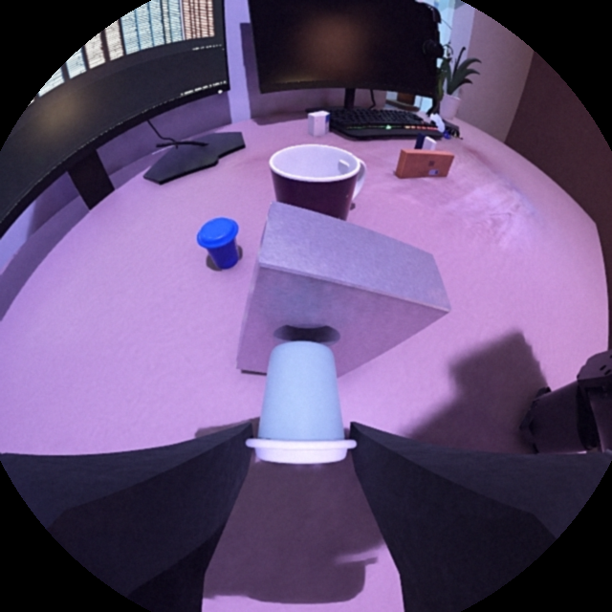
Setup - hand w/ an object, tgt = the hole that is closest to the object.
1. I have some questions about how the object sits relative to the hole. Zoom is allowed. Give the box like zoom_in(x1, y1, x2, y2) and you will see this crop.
zoom_in(220, 300, 440, 520)
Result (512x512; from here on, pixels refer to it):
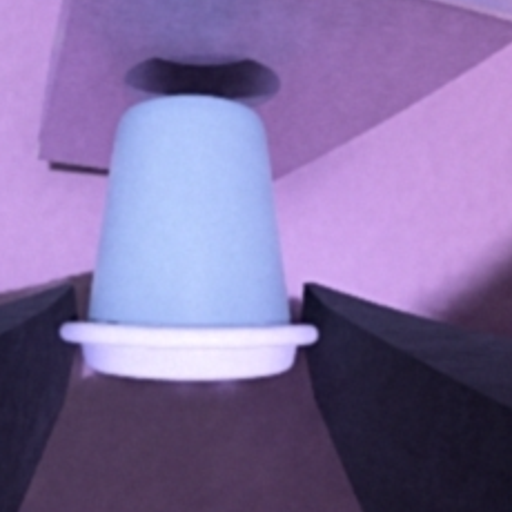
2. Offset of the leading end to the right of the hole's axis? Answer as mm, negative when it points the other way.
-1.7
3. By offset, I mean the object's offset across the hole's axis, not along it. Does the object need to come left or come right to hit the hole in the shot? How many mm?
Right, 1.7 mm
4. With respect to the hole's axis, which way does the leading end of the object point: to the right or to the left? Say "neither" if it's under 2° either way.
neither
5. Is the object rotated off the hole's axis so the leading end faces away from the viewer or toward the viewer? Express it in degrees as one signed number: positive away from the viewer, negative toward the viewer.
+2
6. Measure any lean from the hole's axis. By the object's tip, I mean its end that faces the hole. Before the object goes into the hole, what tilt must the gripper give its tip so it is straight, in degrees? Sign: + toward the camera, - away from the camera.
+2°
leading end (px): (191,121)
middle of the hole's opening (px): (201,87)
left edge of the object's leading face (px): (119,120)
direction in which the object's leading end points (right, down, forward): [0.00, -0.84, 0.55]
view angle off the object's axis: 68°
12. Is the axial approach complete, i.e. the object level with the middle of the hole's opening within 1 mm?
no
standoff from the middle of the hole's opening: 6.3 mm
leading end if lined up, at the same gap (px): (201,121)
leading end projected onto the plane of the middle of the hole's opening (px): (192,87)
